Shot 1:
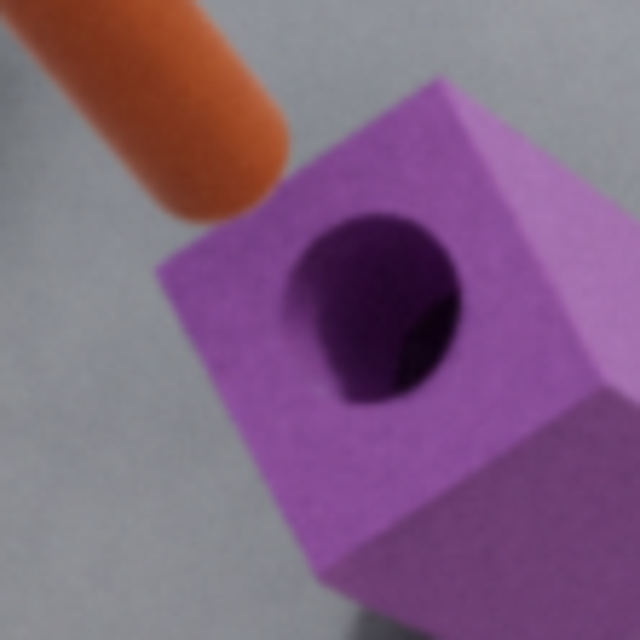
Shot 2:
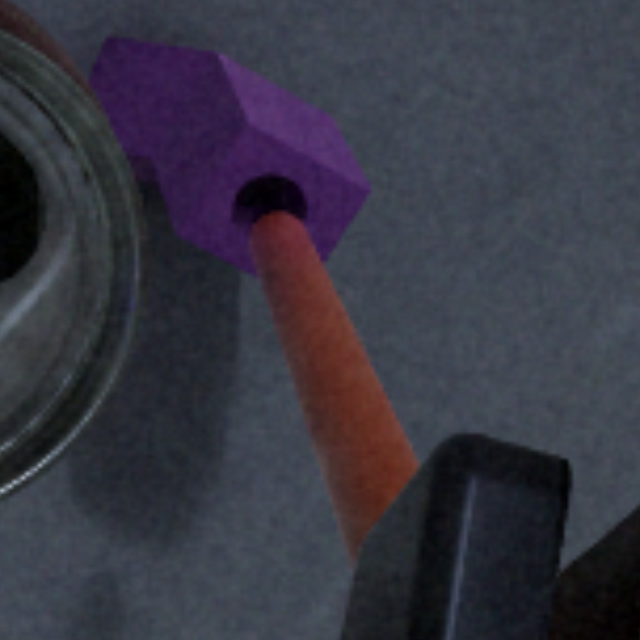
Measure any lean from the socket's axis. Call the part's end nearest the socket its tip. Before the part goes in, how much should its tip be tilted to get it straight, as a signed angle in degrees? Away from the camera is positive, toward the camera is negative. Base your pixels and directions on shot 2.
-13°

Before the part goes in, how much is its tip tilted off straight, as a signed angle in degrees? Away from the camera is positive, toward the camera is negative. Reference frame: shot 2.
+13°

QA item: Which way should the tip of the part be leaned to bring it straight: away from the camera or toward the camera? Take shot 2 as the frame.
The tip should be leaned 13° toward the camera.

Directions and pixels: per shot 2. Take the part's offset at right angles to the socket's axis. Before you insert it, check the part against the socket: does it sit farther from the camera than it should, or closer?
Closer

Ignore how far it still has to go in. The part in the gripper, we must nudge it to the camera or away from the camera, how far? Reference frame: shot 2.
Away from the camera, 3 mm.
